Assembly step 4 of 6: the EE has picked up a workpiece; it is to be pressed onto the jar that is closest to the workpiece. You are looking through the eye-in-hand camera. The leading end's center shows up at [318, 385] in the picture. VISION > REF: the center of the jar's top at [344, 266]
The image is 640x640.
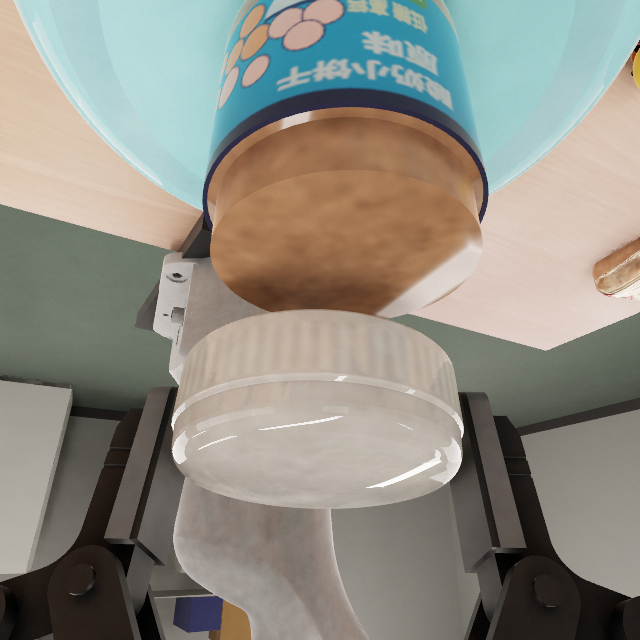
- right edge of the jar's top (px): [478, 265]
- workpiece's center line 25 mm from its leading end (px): [316, 482]
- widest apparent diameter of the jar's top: 273 px
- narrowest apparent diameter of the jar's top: 153 px
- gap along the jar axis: 21 mm
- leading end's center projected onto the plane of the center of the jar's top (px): [318, 315]
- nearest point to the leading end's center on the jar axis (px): [346, 349]
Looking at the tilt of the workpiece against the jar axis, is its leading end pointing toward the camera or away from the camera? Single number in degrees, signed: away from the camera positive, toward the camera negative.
9
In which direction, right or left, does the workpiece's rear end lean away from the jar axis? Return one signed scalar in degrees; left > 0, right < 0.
1
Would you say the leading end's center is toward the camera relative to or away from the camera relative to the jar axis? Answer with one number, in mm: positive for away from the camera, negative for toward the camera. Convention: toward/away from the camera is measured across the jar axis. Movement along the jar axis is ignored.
26
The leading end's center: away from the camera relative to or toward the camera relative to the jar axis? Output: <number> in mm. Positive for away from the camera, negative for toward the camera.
26
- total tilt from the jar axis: 9°
